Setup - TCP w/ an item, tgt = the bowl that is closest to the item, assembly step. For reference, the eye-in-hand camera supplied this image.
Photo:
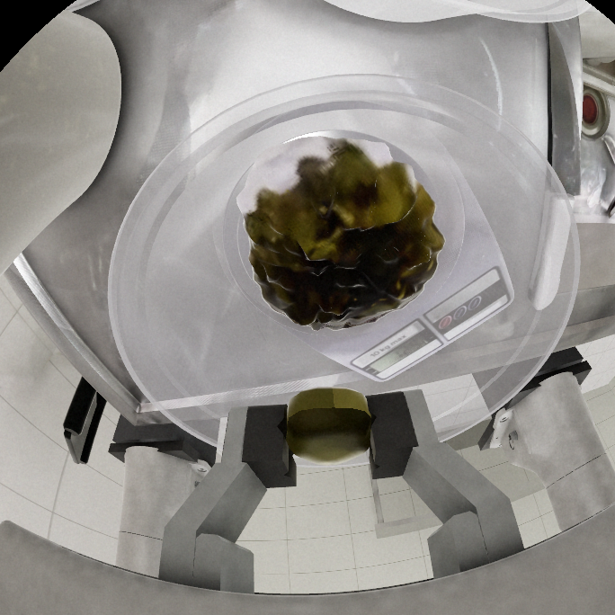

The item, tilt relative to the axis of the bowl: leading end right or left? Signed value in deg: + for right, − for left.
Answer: +1

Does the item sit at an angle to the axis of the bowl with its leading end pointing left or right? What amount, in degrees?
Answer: right, 1 degree

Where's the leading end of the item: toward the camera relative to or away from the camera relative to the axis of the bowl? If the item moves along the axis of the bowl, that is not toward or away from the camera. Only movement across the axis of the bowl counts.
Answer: toward

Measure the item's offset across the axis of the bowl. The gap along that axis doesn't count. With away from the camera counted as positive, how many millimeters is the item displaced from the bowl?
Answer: -3.1 mm

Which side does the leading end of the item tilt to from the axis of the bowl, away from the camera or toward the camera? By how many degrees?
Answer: away, 1 degree

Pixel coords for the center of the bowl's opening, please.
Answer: (367, 373)

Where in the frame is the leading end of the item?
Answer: (326, 414)

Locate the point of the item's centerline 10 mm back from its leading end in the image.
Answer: (328, 446)

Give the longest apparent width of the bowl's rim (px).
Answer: 461 px

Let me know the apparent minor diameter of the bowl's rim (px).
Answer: 366 px

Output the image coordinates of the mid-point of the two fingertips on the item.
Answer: (327, 408)

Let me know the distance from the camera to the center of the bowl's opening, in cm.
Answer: 9.1 cm

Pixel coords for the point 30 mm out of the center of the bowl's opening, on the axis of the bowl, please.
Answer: (386, 463)

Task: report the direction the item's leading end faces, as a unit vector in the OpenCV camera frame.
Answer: [-0.07, -0.70, 0.71]

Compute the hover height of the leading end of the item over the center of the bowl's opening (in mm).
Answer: 14.1 mm

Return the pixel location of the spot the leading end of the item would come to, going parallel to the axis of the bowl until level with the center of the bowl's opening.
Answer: (322, 374)

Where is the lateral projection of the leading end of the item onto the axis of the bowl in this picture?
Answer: (375, 411)

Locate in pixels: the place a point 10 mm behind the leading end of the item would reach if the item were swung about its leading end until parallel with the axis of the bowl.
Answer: (329, 447)
